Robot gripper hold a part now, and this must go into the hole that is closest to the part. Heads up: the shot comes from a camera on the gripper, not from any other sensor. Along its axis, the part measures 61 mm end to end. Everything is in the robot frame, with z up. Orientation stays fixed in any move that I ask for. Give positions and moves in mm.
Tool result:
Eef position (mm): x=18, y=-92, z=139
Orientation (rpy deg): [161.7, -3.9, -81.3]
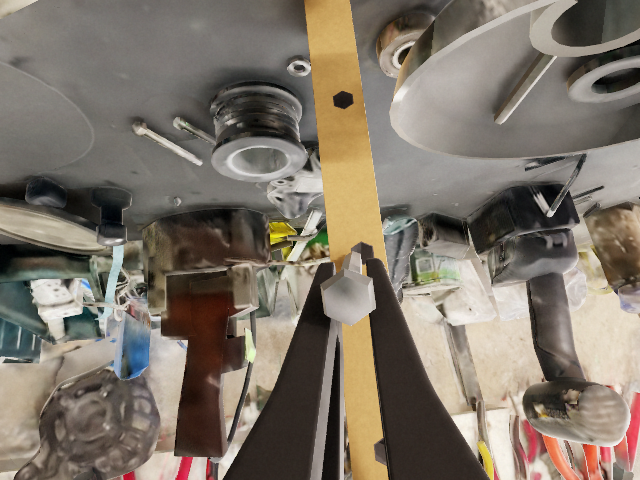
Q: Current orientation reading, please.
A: [161.7, -3.9, -81.3]

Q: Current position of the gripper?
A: x=18, y=-92, z=139
